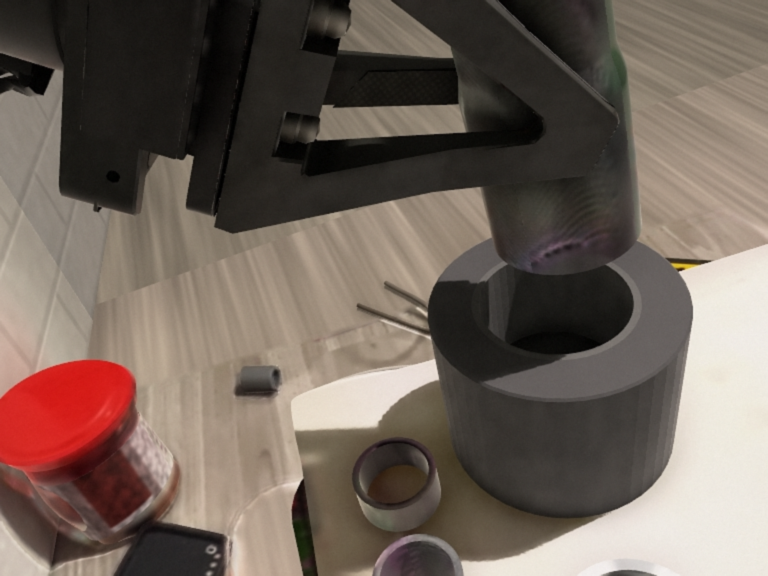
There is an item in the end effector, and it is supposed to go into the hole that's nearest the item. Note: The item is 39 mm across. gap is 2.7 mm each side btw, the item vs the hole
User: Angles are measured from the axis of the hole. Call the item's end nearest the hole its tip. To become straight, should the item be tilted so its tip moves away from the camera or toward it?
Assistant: It should be tilted so its tip moves away from the camera.

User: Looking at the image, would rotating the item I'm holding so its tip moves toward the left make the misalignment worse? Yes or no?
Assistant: No

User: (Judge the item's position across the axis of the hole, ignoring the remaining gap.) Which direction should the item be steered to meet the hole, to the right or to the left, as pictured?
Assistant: It should be steered to the left.
